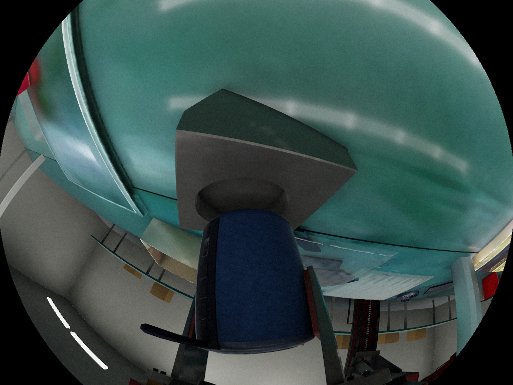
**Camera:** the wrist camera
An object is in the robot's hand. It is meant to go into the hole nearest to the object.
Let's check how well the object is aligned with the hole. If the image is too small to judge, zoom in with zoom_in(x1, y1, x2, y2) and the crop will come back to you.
zoom_in(100, 110, 370, 380)
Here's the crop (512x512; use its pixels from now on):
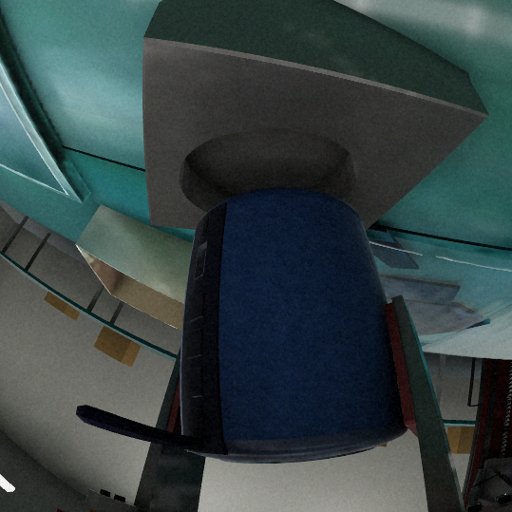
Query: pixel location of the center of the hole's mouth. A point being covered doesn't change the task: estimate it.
(268, 186)
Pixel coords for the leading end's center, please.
(279, 242)
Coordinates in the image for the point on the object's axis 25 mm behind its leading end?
(283, 293)
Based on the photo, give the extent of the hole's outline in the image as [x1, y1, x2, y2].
[179, 128, 357, 223]
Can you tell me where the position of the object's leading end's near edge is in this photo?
(277, 184)
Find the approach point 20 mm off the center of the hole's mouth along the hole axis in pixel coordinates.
(270, 229)
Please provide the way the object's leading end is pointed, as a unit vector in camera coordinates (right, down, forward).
[-0.09, -0.67, 0.74]
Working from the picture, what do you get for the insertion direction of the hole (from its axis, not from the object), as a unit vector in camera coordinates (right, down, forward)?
[-0.09, -0.81, 0.58]
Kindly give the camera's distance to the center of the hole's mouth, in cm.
14.4 cm
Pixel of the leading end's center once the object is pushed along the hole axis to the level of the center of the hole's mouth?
(276, 202)
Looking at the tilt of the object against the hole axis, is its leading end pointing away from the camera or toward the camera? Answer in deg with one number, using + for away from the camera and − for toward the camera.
12
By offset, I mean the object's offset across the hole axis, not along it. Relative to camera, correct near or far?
Near
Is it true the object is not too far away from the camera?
No
